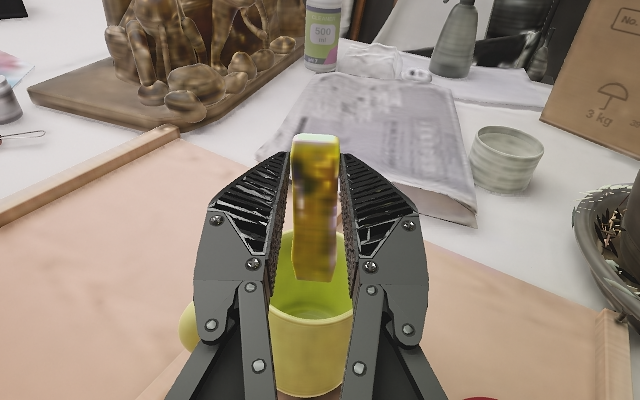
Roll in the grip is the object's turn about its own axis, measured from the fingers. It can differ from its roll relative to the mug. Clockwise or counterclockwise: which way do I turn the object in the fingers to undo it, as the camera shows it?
counterclockwise

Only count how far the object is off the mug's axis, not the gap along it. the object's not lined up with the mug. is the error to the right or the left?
to the right

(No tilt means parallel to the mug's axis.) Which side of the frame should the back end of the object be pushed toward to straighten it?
Right

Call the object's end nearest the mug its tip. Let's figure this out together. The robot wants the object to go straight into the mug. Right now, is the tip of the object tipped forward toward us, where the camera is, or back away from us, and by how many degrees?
Forward toward us, 4 degrees.

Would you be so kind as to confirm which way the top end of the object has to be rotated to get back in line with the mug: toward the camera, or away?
Toward

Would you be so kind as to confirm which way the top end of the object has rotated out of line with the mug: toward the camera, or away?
Away

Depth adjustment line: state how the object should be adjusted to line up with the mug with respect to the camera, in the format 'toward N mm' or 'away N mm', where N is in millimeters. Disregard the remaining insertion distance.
away 8.9 mm
